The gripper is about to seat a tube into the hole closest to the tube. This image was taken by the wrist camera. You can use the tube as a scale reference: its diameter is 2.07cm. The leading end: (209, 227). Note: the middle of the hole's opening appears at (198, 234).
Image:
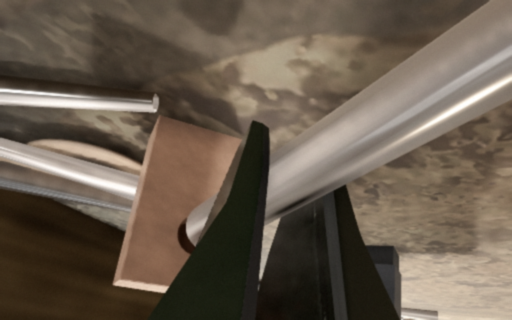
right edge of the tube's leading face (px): (232, 228)
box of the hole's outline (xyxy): [177, 214, 217, 255]
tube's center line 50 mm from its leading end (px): (246, 204)
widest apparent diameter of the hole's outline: 41 px
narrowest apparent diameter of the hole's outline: 40 px
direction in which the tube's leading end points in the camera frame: [-0.34, 0.30, 0.89]
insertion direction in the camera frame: [-0.39, 0.34, 0.86]
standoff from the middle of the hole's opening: 35.4 mm
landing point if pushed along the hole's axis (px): (189, 240)
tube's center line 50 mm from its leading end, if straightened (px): (253, 197)
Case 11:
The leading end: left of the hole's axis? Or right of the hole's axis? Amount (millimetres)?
left, 4.5 mm
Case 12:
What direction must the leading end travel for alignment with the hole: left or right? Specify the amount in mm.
right, 4.5 mm
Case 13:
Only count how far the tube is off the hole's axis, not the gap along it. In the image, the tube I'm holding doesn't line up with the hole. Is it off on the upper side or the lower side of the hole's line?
lower
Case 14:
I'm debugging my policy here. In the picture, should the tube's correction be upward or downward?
Upward
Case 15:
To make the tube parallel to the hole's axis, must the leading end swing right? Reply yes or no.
no
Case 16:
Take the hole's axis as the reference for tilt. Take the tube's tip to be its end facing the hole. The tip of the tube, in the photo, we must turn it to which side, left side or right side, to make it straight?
left
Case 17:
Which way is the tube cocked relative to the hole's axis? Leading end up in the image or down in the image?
up
